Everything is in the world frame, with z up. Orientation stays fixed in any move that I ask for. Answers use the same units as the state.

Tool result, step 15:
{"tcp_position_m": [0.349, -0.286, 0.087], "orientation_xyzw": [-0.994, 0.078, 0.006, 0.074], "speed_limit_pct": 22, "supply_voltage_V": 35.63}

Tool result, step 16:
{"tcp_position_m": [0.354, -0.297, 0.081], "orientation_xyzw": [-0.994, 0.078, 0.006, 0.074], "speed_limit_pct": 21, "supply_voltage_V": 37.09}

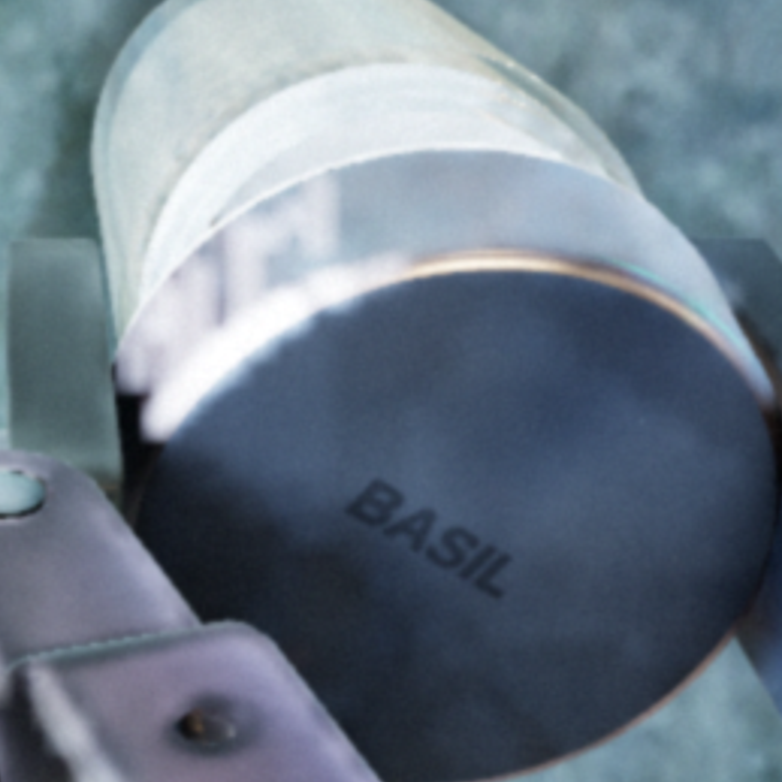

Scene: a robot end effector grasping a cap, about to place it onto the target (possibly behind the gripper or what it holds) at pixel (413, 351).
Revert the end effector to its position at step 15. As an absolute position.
[0.349, -0.286, 0.087]
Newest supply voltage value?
37.09 V
